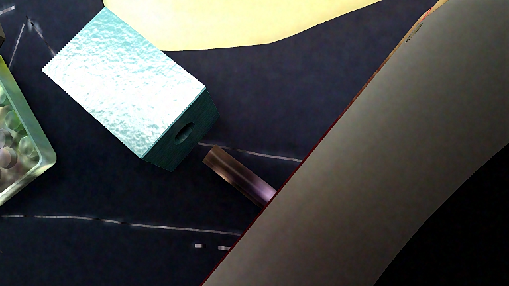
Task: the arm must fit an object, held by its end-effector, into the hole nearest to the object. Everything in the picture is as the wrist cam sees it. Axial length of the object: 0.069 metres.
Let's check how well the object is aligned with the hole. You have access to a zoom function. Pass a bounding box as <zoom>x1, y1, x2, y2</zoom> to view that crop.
<zoom>170, 90, 300, 220</zoom>
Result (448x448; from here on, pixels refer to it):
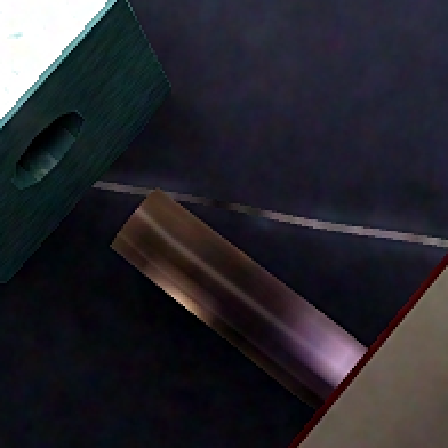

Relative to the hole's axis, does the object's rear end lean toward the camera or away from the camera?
away

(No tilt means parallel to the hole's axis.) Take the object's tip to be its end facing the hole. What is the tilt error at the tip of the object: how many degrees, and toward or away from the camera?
9° toward the camera

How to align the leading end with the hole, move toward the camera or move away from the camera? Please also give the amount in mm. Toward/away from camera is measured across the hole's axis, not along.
toward, 4.6 mm

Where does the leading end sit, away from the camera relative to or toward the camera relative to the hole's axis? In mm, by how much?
away, 4.6 mm

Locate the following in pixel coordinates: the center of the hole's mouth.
(48, 150)

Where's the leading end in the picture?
(134, 217)

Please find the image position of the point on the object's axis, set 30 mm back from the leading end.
(308, 354)

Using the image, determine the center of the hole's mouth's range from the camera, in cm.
15.7 cm

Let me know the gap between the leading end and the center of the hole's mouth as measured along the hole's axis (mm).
13.9 mm

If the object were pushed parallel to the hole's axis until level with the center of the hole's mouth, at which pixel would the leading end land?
(60, 154)
